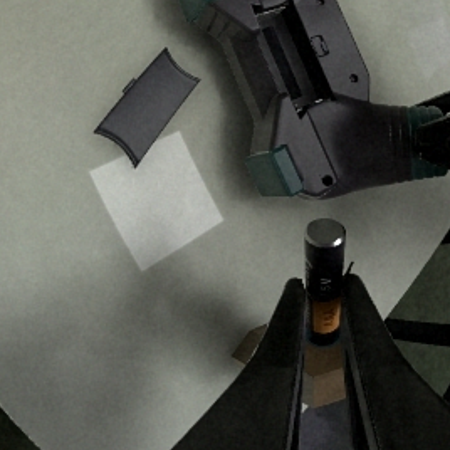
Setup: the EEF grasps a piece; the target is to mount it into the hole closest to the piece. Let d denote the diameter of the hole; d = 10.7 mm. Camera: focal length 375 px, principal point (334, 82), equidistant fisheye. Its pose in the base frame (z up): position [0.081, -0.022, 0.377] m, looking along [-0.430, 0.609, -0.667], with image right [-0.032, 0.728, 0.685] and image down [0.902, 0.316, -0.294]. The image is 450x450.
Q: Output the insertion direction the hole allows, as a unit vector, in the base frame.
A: [0.68, 0.49, -0.54]
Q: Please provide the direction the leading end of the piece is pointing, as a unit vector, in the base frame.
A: [0.68, 0.50, -0.54]
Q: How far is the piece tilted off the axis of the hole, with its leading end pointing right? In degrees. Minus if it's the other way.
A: 1
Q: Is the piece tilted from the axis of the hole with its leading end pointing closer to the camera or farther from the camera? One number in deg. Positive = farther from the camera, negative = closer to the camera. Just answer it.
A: 0
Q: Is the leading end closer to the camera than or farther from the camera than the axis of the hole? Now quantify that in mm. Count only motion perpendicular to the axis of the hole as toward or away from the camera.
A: Farther, 1.6 mm
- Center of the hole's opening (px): (322, 331)
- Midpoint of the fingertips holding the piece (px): (323, 289)
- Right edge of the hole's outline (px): (340, 332)
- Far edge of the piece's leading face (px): (323, 313)
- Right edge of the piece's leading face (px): (338, 326)
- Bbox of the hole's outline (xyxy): [305, 318, 340, 345]
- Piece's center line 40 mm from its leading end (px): (324, 242)
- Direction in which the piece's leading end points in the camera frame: [-0.03, 0.93, 0.37]
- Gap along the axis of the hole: 1.4 mm
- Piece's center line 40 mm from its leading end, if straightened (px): (326, 242)
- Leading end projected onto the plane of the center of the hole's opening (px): (322, 327)
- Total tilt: 1°
